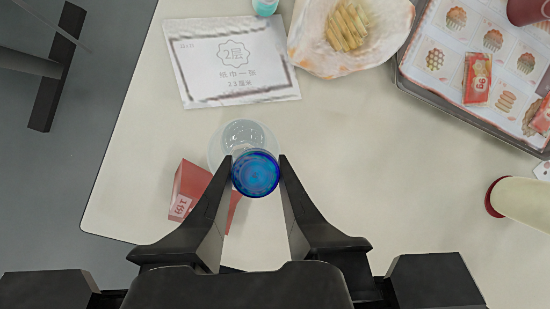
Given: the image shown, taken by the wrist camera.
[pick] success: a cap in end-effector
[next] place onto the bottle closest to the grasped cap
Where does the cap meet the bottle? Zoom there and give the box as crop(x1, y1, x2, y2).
crop(210, 120, 310, 220)
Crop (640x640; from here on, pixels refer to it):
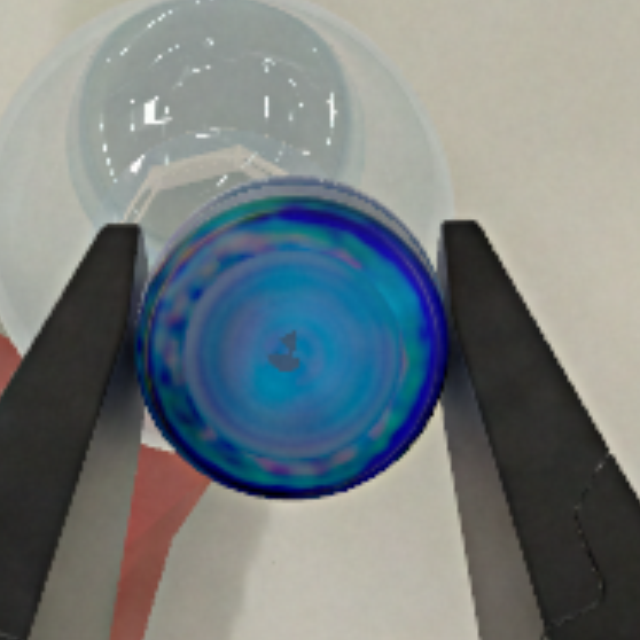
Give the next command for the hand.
Tilt the cap's back end 4 degrees to the right, pivoting on its leading end. Move the cap 7.3 mm to the left and 3.6 mm toward the top of the picture. Then push it straight on.
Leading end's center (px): (294, 318)
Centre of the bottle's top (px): (225, 277)
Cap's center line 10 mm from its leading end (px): (293, 341)
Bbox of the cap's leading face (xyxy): [146, 173, 439, 458]
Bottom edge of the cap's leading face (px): (296, 458)
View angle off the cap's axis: 14 degrees
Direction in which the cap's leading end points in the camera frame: [-0.08, -0.17, 0.98]
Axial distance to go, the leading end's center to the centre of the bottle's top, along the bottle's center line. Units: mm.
Hard to tell from nearly end-on: roughly 1 to 18 mm. A look from the side would help.
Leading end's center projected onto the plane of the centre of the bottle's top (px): (291, 306)
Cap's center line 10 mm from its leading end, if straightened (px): (299, 341)
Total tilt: 4 degrees
